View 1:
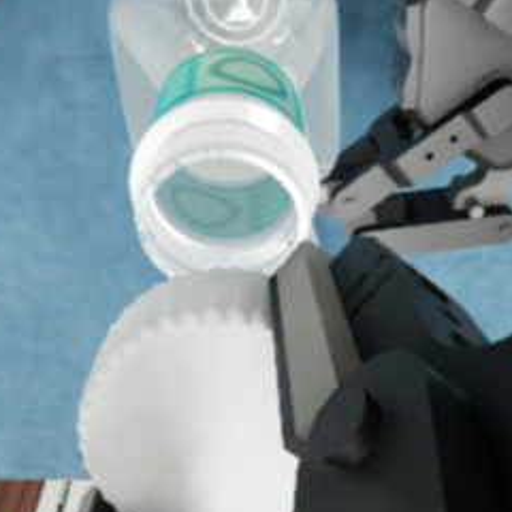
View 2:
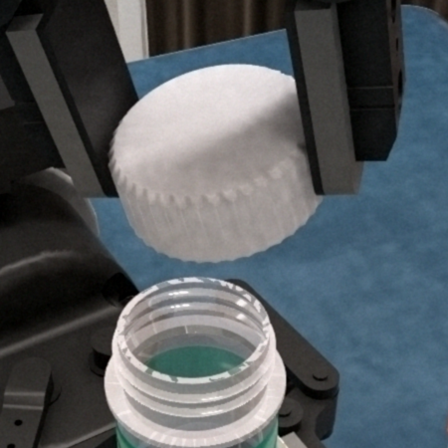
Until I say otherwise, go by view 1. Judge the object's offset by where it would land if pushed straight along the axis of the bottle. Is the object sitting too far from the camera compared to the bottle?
Yes
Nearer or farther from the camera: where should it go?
nearer
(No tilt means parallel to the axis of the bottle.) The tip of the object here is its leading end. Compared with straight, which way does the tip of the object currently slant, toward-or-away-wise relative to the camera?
Away from the camera
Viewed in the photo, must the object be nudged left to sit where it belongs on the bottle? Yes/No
Yes
